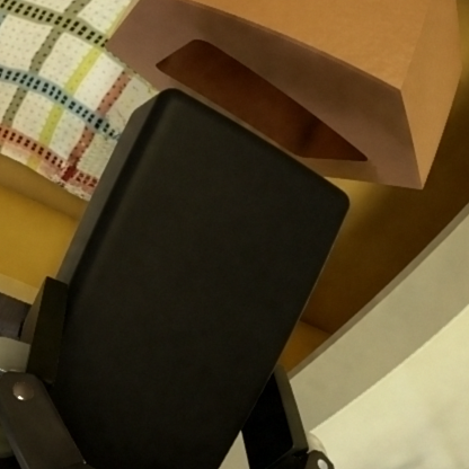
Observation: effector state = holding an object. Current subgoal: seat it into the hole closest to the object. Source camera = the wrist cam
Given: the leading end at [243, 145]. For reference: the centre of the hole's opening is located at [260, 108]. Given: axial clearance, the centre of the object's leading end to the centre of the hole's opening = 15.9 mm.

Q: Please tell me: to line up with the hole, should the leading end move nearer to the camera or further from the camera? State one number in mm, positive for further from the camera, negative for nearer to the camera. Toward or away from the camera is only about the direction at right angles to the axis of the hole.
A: +2.3
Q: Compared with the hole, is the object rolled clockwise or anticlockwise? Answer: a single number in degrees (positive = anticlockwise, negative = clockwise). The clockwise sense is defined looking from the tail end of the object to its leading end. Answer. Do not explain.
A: +3
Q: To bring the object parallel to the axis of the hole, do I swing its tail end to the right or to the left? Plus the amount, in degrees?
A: 1° left
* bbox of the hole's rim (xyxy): [152, 35, 373, 162]
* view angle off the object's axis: 76°
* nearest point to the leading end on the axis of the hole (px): [242, 146]
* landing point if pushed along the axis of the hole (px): [261, 107]
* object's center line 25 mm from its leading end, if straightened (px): [213, 209]
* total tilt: 1°
